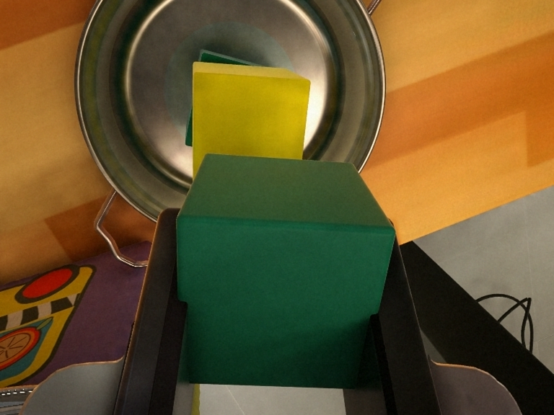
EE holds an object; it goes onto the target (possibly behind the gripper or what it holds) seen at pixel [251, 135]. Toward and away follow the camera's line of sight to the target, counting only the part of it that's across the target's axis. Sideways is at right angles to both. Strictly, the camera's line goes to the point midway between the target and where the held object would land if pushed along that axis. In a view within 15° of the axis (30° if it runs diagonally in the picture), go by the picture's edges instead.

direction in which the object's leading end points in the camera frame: [-0.03, -0.40, 0.91]
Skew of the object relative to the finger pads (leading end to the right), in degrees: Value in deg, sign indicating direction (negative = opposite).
+2
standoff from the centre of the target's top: 28.0 mm
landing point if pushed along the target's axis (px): [255, 179]
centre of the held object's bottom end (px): [274, 224]
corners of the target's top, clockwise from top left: [193, 71], [312, 79], [299, 188], [192, 187]
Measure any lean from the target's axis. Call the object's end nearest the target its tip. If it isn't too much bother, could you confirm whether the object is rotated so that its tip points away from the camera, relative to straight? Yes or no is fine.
Yes
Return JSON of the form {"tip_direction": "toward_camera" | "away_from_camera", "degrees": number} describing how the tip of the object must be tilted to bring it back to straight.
{"tip_direction": "toward_camera", "degrees": 4}
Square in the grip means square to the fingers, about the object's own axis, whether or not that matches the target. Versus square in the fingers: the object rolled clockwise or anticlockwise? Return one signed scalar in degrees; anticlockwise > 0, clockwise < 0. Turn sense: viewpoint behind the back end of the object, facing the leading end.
-1
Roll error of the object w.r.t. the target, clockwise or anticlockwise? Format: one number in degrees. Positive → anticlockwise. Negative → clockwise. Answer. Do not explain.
0
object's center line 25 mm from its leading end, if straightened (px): [304, 294]
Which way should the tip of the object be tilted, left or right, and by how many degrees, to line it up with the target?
Left, 8 degrees
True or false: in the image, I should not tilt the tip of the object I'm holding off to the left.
False
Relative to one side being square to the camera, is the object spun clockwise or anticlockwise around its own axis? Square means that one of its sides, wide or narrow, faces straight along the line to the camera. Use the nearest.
clockwise
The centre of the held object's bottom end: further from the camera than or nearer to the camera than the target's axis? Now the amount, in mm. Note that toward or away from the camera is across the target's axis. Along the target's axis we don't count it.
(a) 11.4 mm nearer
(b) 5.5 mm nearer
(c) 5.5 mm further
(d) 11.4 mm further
d
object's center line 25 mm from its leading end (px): [278, 296]
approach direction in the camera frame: [-0.19, -0.40, 0.90]
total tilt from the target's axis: 9 degrees
